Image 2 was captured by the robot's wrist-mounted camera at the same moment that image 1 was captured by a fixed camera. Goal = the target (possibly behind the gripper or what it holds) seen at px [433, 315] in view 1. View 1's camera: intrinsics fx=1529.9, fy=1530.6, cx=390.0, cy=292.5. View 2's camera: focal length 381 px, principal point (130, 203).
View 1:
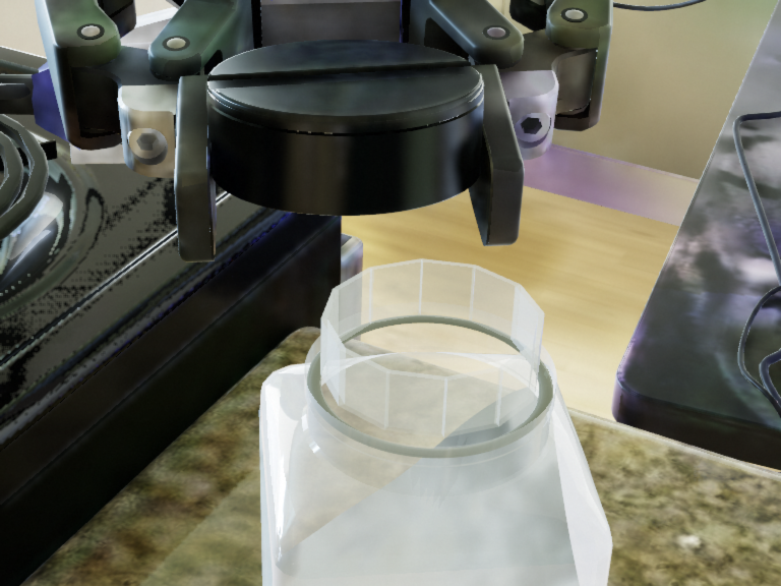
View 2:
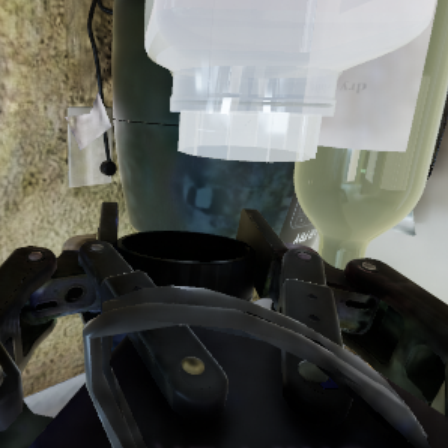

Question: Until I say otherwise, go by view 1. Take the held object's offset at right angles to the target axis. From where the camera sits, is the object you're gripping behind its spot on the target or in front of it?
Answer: In front

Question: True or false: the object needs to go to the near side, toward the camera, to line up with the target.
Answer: False

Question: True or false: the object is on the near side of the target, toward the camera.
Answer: True

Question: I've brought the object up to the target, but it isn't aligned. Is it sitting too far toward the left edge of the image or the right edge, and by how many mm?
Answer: The left edge, 19.5 mm

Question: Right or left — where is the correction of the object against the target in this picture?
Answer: Right

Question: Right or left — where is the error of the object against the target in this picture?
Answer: Left

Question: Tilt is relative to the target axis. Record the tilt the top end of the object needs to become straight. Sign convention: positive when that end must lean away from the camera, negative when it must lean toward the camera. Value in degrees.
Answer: -7°

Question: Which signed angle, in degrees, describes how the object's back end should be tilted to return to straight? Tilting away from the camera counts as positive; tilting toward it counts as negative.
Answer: -7°

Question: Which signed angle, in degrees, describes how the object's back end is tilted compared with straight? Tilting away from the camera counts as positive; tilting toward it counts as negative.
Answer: +7°

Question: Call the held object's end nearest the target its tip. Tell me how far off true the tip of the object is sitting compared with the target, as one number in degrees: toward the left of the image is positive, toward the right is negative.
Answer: -2°
